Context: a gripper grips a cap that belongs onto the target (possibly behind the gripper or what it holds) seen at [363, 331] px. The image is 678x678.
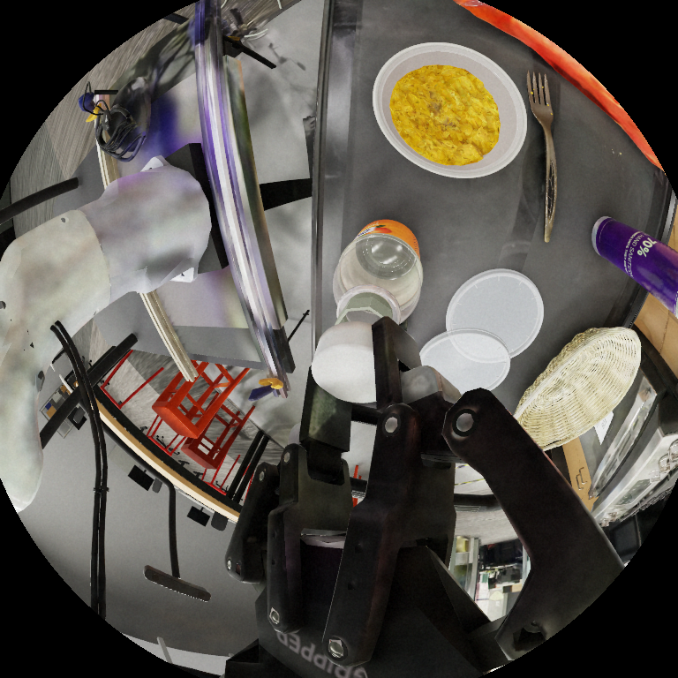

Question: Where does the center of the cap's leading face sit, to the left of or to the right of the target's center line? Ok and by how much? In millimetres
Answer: Right, 0.5 mm
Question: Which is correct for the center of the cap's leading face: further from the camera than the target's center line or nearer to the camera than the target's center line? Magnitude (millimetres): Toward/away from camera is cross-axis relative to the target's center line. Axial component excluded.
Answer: Nearer, 3.2 mm
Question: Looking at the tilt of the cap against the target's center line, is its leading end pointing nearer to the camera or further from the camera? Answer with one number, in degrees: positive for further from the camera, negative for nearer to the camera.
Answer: -4
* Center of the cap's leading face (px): (358, 353)
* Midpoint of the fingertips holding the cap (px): (360, 351)
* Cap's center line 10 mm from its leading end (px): (355, 371)
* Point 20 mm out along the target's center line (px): (355, 358)
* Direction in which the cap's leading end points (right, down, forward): [0.18, -0.65, 0.74]
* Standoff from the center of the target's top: 20.3 mm
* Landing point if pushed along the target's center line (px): (366, 327)
